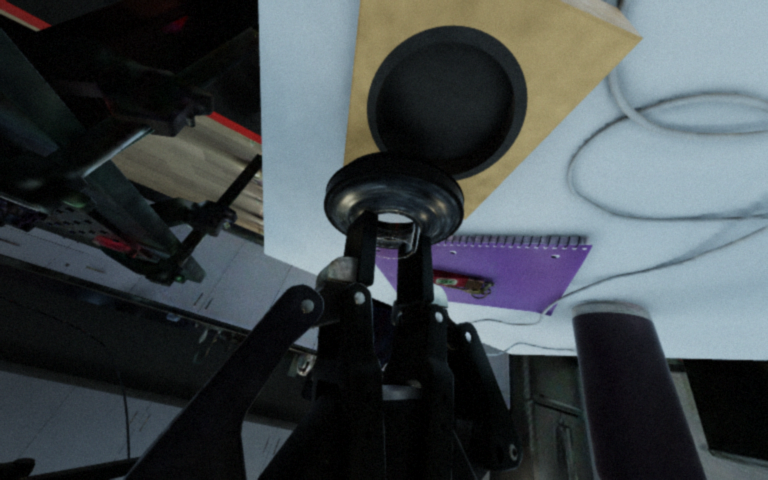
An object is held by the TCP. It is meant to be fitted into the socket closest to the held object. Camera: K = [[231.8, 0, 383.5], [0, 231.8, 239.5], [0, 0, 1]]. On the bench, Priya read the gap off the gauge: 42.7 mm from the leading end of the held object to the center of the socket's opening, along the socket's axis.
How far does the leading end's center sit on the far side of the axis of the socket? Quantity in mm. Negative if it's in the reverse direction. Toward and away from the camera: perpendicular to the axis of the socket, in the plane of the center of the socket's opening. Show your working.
Leading end at [394, 198], socket at [439, 124]
Gap along the axis ≈ 42.7 mm
Pushed straight in, it lands at [408, 152]
Its miss has a component of 34.8 px away from the camera
Scale that way ≈ 1.42 px/mm
Offset = 34.8 / 1.42 = 24.5 mm
So: 24.5
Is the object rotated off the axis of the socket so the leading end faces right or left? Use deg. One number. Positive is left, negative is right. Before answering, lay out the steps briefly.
Leading end at [394, 198]
30 mm back along its center line: [390, 243]
If it were straight, that would be at [381, 239]
The difference has a component of 9.5 px right
At about 1.88 px/mm, that's 9.5 / 1.88 = 5.1 mm
Its rear end leans asin(5.1 / 30) = 10° that way, so its leading end points left
So: 10
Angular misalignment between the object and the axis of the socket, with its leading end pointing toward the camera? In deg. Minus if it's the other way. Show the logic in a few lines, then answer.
Leading end at [394, 198]
30 mm back along its center line: [390, 243]
If it were straight, that would be at [381, 239]
The difference has a component of 1.8 px away from the camera
At about 0.96 px/mm, that's 1.8 / 0.96 = 1.9 mm
Its rear end leans asin(1.9 / 30) = 4° that way, so its leading end points toward the camera
So: 4
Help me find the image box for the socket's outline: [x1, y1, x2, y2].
[375, 41, 514, 176]
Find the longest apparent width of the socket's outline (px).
142
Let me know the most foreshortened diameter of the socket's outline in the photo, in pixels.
131
